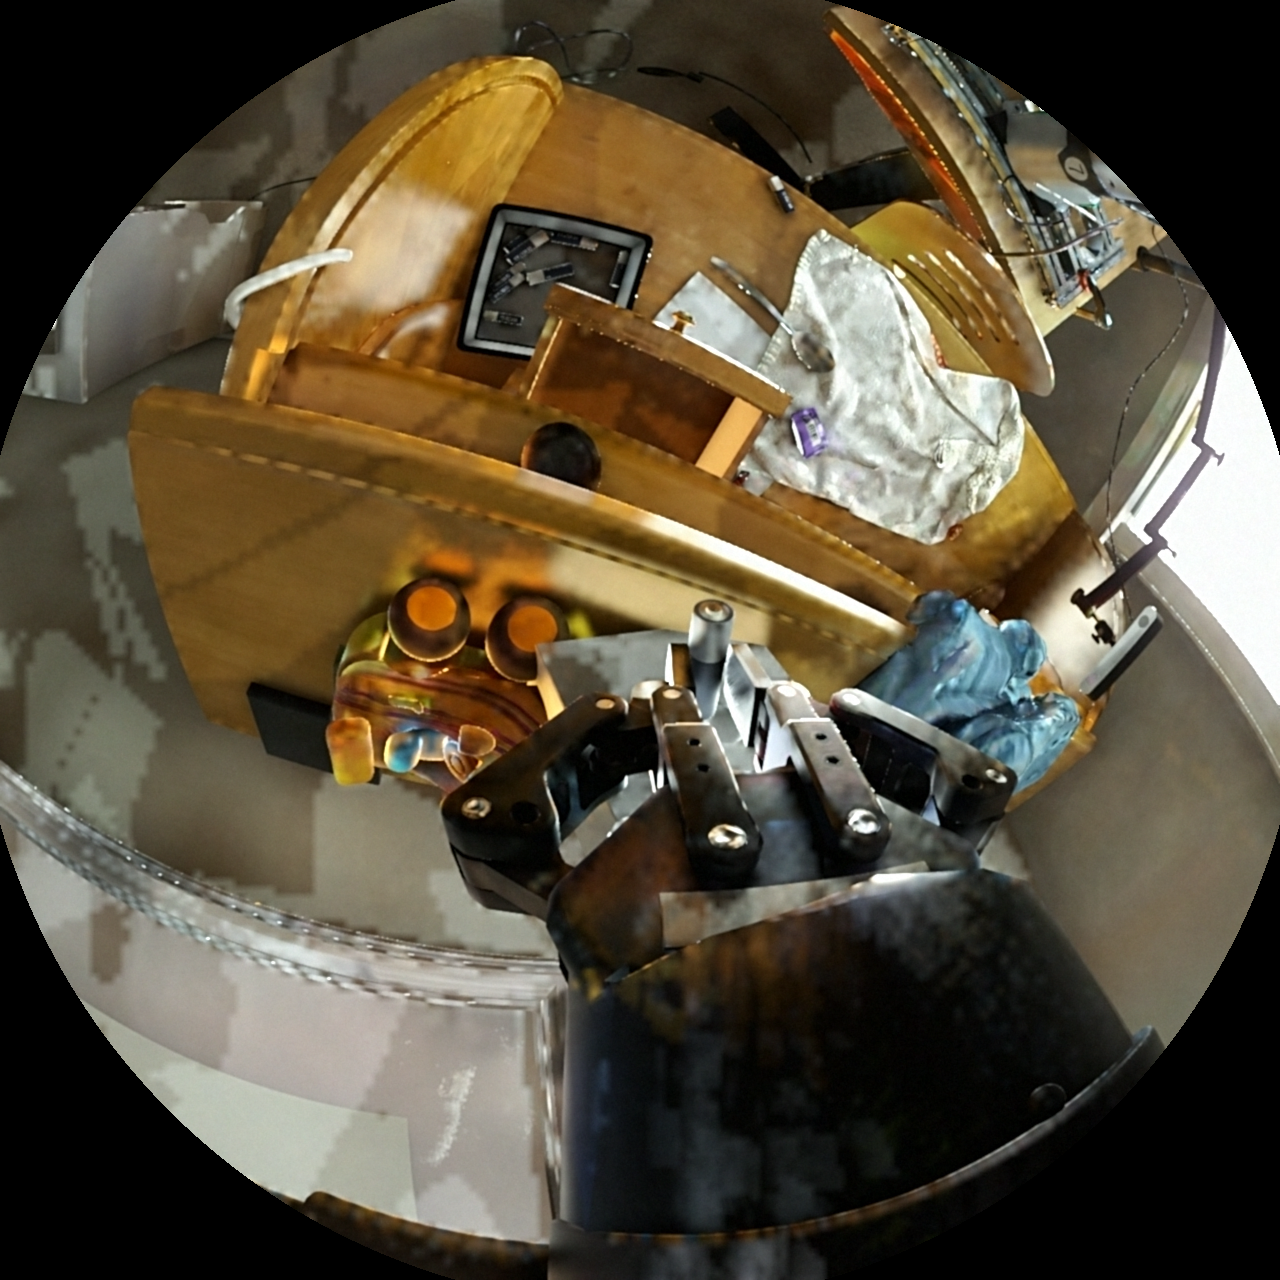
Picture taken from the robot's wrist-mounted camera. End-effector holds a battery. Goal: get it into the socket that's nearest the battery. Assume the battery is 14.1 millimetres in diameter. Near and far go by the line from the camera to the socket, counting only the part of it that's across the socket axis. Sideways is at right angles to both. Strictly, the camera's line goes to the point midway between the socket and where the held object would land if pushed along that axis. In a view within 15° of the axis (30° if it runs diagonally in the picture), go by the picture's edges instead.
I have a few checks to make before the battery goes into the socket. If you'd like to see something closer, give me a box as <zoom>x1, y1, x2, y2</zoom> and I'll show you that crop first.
<zoom>610, 590, 820, 800</zoom>
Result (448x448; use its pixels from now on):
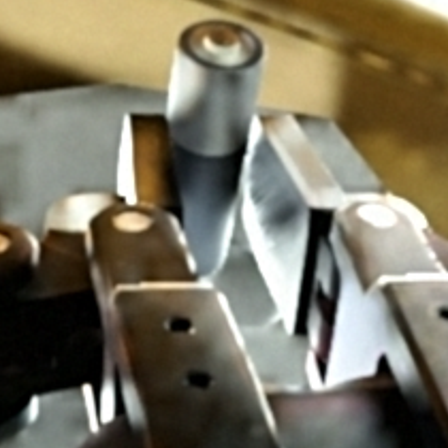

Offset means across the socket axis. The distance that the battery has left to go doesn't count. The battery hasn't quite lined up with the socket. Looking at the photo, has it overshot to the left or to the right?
It has overshot to the left.

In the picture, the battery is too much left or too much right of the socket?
Too much left

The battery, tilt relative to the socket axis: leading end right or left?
right

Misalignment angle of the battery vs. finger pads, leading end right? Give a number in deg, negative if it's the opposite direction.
-1
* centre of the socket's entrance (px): (241, 285)
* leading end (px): (187, 253)
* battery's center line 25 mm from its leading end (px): (203, 157)
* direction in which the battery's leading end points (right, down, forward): [-0.02, 0.76, 0.65]
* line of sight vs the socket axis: 46 degrees
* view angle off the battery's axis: 41 degrees
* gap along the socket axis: 4.0 mm
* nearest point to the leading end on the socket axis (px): (249, 272)
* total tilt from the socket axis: 16 degrees
